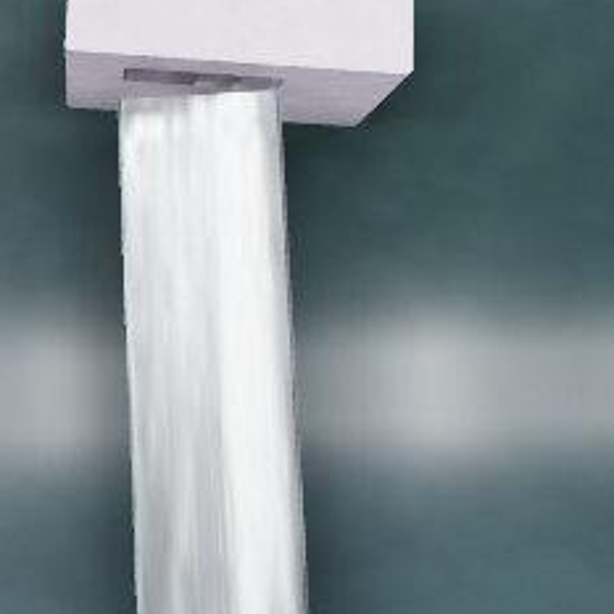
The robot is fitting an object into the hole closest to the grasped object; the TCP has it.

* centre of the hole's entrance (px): [202, 79]
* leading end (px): [198, 99]
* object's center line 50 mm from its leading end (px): [212, 401]
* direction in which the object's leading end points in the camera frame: [-0.04, -0.99, 0.11]
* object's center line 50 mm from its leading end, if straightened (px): [185, 402]
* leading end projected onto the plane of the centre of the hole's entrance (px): [200, 65]
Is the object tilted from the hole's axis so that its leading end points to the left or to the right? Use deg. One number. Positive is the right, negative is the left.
-5
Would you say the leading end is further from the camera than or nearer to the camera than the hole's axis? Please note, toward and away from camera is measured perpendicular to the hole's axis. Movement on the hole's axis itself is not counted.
nearer
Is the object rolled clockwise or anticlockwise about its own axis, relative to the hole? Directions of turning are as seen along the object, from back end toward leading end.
anticlockwise
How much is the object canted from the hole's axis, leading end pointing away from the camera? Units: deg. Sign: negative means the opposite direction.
-4
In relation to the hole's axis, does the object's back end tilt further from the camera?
yes
